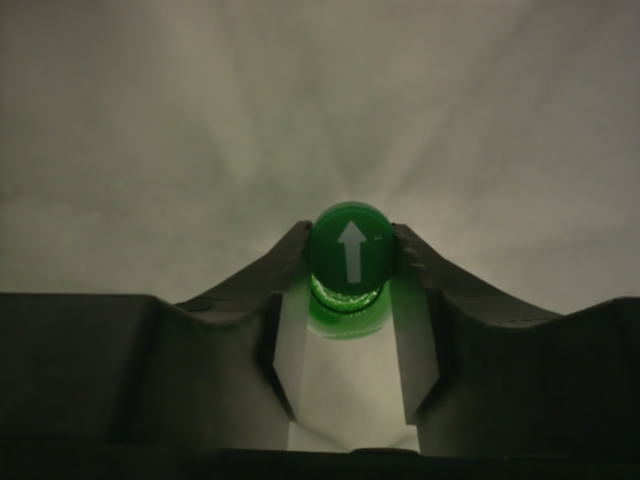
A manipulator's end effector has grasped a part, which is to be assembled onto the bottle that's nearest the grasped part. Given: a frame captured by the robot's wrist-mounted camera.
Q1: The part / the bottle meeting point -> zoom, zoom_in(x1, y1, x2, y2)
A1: zoom_in(210, 140, 410, 340)
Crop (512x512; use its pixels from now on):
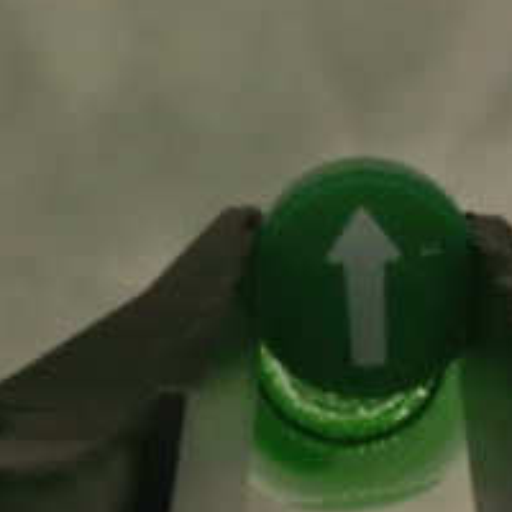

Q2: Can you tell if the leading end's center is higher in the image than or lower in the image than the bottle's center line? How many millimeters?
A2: Higher, 8.6 mm

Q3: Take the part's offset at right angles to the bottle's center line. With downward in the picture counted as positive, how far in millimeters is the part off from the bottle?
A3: -8.6 mm

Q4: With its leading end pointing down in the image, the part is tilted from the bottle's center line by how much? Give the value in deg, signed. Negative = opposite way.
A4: -20

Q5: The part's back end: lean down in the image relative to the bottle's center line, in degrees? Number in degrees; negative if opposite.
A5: +20

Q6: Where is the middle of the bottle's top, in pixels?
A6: (348, 337)

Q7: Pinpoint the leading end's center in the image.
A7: (363, 267)

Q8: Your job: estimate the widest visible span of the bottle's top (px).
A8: 178 px

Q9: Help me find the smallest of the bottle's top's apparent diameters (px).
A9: 173 px

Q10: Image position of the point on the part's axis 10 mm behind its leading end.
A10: (364, 284)

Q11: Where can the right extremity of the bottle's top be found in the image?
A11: (437, 337)

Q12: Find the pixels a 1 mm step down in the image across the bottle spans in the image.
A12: 7.1

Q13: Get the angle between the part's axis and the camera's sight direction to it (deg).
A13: 12°

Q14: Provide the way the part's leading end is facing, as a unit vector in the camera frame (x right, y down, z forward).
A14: [0.05, -0.20, 0.98]

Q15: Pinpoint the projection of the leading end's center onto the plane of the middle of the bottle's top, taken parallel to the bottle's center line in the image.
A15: (361, 276)

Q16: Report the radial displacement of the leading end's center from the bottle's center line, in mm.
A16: 8.9 mm
